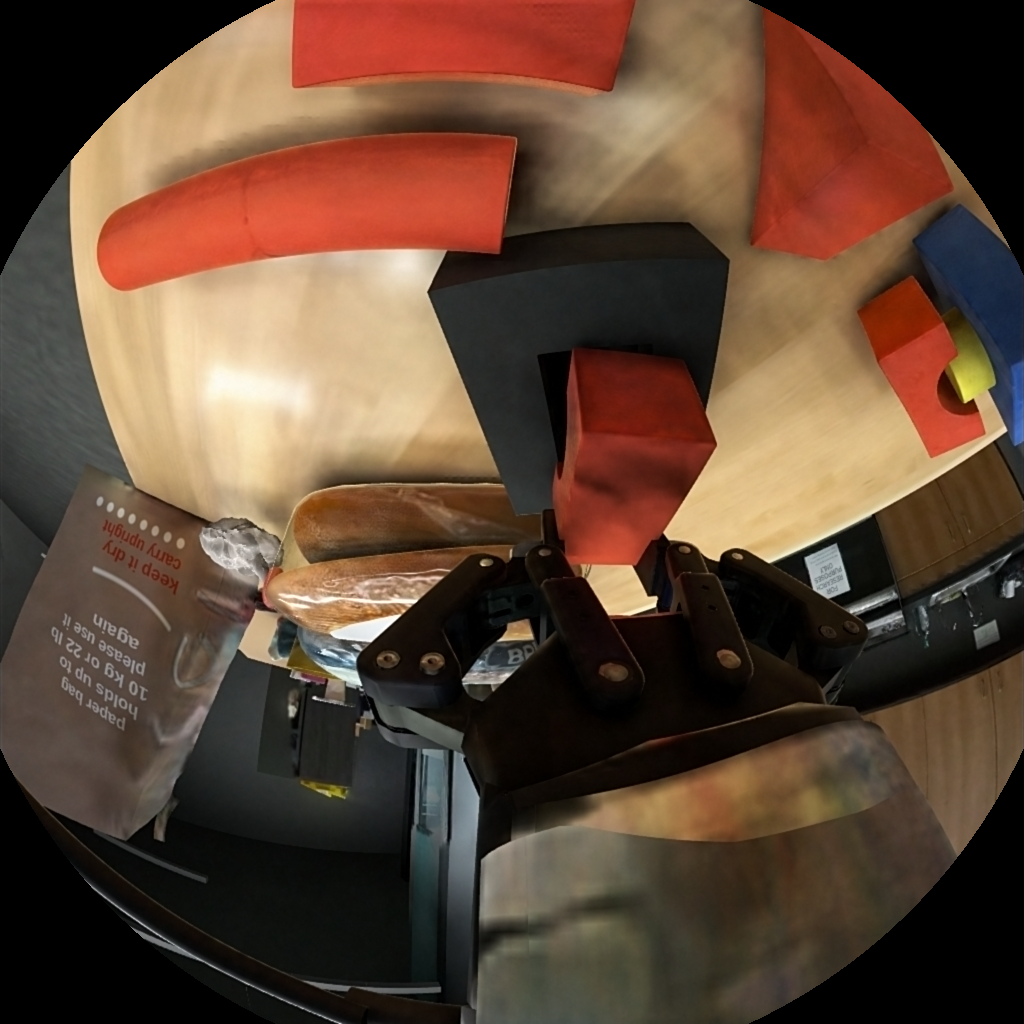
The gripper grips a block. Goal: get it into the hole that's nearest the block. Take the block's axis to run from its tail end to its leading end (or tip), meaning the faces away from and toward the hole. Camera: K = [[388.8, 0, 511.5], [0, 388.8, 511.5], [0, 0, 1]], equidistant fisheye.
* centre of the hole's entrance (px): (600, 428)
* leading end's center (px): (608, 432)
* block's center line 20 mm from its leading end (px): (615, 473)
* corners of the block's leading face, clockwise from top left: (572, 345), (683, 358), (630, 491), (552, 487)
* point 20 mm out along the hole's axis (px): (606, 469)
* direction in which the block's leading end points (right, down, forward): [0.04, -0.85, 0.53]
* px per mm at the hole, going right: 2.6
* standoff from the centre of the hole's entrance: 2.6 mm
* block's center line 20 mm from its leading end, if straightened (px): (615, 474)
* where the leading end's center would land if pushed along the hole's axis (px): (607, 427)
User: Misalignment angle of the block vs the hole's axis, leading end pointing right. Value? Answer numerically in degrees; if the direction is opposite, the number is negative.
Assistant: 1
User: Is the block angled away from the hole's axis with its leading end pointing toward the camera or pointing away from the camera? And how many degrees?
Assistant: 1° away
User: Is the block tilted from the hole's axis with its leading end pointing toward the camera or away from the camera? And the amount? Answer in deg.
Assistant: 1° away
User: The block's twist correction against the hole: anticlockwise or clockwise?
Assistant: The twist correction is anticlockwise.
